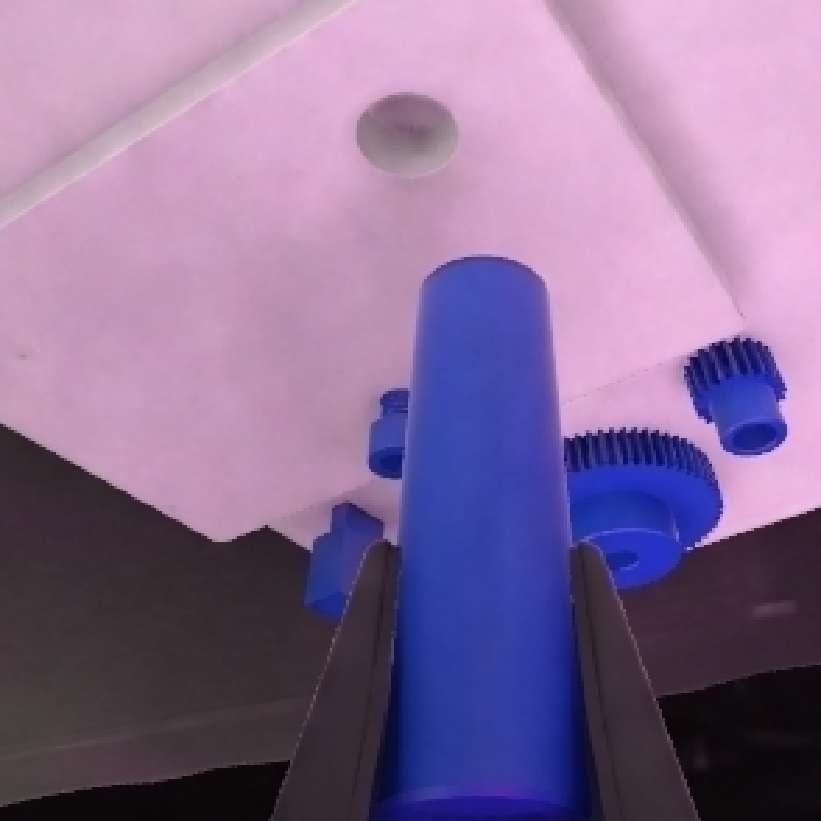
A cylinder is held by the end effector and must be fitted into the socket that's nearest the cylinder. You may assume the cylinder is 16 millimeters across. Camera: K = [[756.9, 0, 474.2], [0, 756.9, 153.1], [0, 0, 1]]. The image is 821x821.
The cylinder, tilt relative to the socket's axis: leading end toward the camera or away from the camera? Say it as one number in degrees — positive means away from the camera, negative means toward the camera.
-1

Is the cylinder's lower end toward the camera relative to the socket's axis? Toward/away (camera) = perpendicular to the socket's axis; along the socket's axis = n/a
Yes

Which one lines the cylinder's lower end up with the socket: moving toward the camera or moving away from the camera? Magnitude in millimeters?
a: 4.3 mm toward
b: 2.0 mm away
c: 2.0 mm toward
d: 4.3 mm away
d

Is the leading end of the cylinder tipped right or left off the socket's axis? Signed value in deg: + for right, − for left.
3

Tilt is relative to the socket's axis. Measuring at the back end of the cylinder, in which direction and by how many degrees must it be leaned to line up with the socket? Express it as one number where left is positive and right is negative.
-3°
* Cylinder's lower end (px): (483, 298)
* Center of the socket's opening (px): (407, 137)
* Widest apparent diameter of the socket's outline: 101 px
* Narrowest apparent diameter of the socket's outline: 82 px
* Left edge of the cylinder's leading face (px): (418, 297)
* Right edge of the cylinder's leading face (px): (549, 299)
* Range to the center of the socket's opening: 12.7 cm
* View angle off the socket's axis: 35 degrees
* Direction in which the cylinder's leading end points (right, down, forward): [0.01, -0.61, 0.79]
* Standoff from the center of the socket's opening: 40.3 mm
